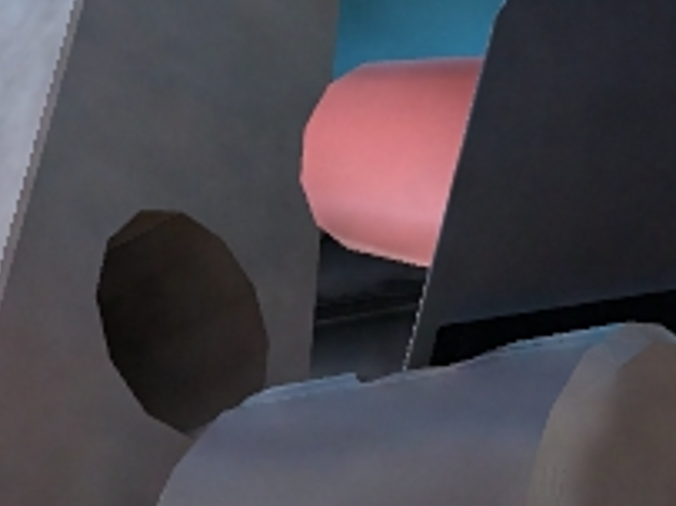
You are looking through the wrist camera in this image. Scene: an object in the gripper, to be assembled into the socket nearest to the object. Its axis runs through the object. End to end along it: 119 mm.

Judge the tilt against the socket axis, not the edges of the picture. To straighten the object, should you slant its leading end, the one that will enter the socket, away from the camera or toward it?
toward
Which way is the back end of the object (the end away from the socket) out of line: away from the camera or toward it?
Toward it
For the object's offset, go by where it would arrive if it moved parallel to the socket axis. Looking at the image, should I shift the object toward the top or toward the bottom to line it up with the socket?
Shift it toward the bottom of the image.
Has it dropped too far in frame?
No
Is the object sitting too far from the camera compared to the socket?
Yes
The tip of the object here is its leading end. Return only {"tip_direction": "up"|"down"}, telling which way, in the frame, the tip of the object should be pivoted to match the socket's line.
{"tip_direction": "down"}
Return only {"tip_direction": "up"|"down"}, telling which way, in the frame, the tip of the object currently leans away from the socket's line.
{"tip_direction": "up"}
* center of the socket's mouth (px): (187, 320)
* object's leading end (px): (352, 154)
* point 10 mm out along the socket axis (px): (309, 257)
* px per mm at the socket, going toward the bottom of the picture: 15.7
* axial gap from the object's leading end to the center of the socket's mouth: 13.2 mm
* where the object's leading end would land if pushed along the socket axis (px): (198, 236)
